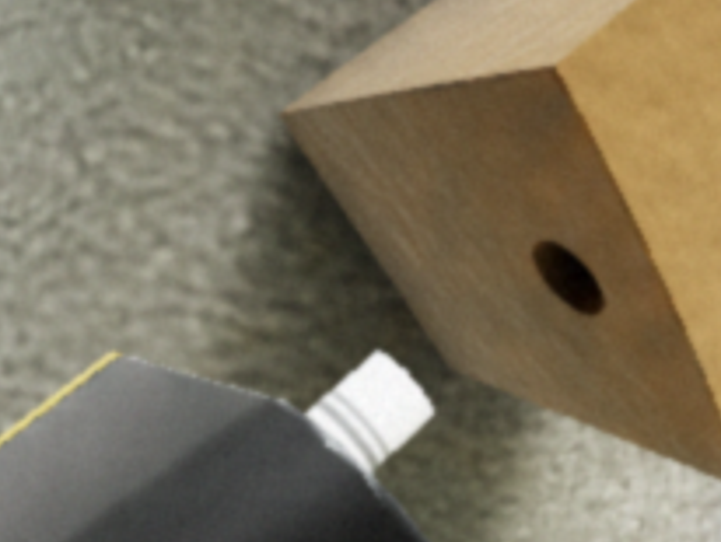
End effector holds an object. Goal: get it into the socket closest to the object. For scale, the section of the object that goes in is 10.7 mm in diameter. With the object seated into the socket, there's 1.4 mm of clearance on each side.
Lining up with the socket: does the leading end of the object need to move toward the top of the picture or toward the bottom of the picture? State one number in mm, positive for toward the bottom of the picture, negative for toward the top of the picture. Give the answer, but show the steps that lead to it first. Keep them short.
Leading end at (403, 384), socket at (567, 278)
Gap along the axis ≈ 29.5 mm
Pushed straight in, it lands at (557, 242)
Its miss has a component of 33.2 px toward the top of the picture
Scale that way ≈ 7.13 px/mm
Offset = 33.2 / 7.13 = 4.7 mm
Answer: 4.7
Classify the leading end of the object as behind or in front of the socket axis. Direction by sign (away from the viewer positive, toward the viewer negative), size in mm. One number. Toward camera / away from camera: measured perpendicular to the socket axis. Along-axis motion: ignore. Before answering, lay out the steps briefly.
Leading end at (403, 384), socket at (567, 278)
Gap along the axis ≈ 29.5 mm
Pushed straight in, it lands at (557, 242)
Its miss has a component of 17.6 px toward the viewer
Scale that way ≈ 3.18 px/mm
Offset = 17.6 / 3.18 = 5.5 mm
Answer: -5.5
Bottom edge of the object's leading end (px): (432, 416)
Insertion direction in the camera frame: [0.75, -0.64, 0.19]
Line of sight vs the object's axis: 77 deg
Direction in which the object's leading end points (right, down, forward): [0.75, -0.63, 0.19]
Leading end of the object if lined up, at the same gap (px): (420, 417)
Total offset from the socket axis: 7.2 mm
